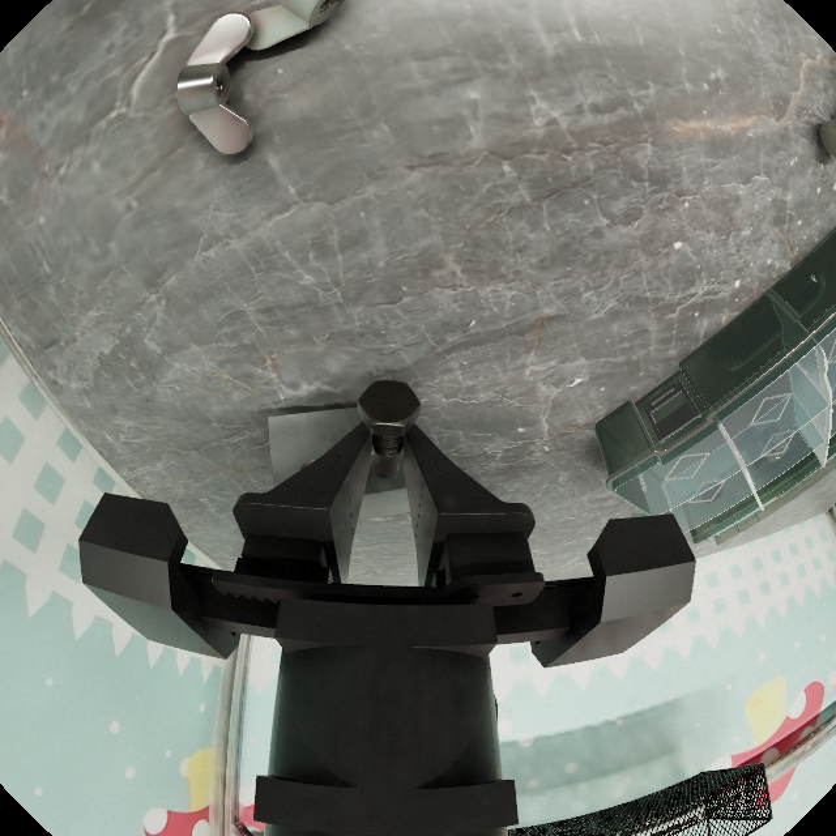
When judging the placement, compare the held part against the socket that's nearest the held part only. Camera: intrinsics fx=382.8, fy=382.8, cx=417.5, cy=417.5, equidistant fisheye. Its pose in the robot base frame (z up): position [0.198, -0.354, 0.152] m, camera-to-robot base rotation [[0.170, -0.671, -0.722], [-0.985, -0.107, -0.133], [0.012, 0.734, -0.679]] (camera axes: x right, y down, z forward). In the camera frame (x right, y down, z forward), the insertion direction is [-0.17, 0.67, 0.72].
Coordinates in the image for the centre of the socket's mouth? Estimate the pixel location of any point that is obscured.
(383,464)
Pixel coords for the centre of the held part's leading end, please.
(387,446)
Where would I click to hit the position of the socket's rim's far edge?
(385,451)
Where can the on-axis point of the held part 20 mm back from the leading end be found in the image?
(388,421)
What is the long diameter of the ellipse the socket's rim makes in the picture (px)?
32
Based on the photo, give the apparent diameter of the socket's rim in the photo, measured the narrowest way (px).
26
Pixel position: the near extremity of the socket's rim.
(381,477)
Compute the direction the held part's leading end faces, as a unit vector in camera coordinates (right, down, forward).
[-0.08, 0.58, 0.81]
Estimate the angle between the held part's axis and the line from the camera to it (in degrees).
31
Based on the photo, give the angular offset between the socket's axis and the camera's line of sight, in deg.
36
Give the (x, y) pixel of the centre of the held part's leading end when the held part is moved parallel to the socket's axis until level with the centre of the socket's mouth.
(384,465)
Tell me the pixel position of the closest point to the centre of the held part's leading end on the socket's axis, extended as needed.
(386,444)
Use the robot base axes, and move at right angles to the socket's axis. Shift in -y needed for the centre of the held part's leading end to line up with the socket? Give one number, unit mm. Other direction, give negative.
-0.6
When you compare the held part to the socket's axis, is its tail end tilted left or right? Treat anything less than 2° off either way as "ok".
left
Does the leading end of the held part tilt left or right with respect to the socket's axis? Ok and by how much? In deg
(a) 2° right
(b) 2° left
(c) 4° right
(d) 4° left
c
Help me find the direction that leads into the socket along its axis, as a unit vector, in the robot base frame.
[-1.00, 0.00, 0.00]
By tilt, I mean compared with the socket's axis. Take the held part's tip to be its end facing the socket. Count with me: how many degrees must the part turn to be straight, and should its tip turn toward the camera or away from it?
8 degrees, toward the camera.
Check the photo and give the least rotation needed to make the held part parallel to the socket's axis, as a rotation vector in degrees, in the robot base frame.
[0, 7, -5]
